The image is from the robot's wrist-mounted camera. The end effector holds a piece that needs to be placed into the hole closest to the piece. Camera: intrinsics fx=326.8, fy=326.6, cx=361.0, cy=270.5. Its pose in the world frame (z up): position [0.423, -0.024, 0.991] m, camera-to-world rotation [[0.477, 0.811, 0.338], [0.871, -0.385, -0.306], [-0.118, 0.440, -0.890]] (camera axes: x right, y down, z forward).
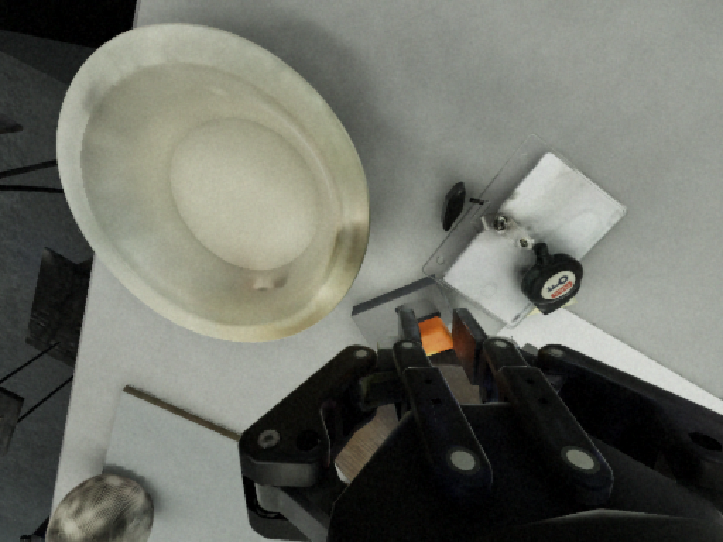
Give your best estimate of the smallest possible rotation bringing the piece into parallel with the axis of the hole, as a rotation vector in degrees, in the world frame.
[1, -1, 0]
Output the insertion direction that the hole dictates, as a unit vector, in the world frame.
[0.00, 0.00, -1.00]
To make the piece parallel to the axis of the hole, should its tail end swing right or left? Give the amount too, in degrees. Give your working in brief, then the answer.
Leading end at [428, 330]
10 mm back along its center line: [430, 342]
If it were straight, that would be at [429, 342]
The difference has a component of 0.6 px right
At about 1.91 px/mm, that's 0.6 / 1.91 = 0.3 mm
Its tail end leans asin(0.3 / 10) = 2° that way, so its leading end points left
So: Left, 2°
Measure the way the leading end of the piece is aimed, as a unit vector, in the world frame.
[-0.03, -0.02, -1.00]
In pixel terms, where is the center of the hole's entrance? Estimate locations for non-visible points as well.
[417, 312]
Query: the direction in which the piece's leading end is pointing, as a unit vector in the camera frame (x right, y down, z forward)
[0.09, -0.45, 0.89]
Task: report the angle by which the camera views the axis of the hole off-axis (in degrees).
33°
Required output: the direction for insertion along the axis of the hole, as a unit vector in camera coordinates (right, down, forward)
[0.12, -0.44, 0.89]
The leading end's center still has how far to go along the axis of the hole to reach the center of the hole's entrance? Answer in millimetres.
19.9 mm
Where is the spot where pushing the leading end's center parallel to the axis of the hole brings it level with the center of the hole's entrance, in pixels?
[426, 311]
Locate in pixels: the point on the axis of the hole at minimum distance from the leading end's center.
[419, 332]
